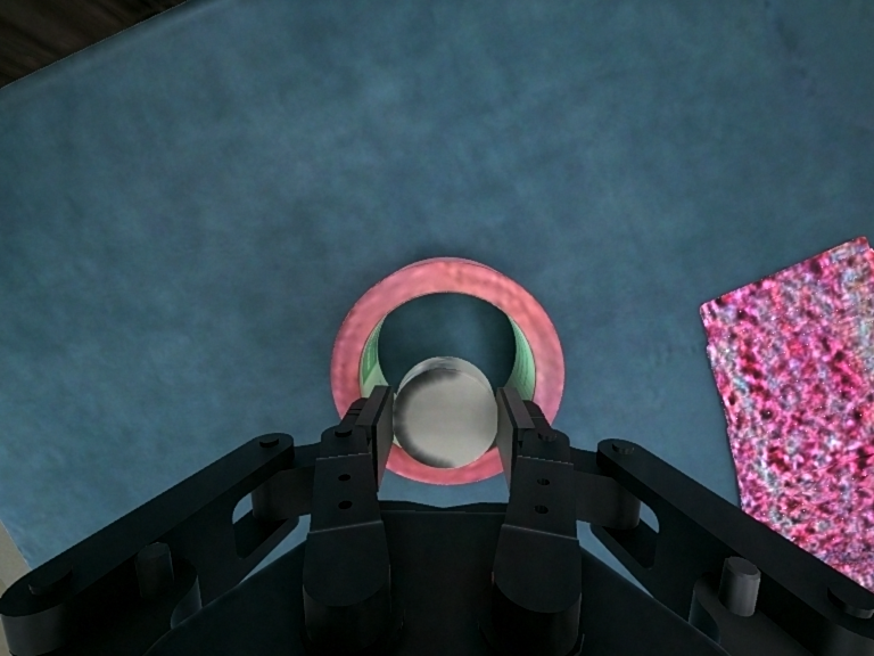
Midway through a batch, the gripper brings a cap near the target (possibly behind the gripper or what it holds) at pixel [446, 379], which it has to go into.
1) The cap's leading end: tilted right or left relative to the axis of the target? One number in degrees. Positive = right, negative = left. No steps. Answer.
0
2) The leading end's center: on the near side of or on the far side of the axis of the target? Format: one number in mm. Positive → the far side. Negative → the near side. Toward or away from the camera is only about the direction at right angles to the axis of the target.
8.3
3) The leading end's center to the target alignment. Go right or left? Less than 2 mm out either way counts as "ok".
ok
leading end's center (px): (445, 402)
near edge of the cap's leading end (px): (445, 355)
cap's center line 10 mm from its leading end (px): (445, 412)
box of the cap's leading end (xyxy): [396, 355, 493, 447]
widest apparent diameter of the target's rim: 178 px
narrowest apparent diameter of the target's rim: 169 px
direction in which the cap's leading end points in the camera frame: [0.02, -0.19, 0.98]
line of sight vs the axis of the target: 19°
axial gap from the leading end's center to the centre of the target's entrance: 4.9 mm
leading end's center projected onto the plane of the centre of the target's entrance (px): (445, 398)
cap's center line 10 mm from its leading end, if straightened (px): (445, 412)
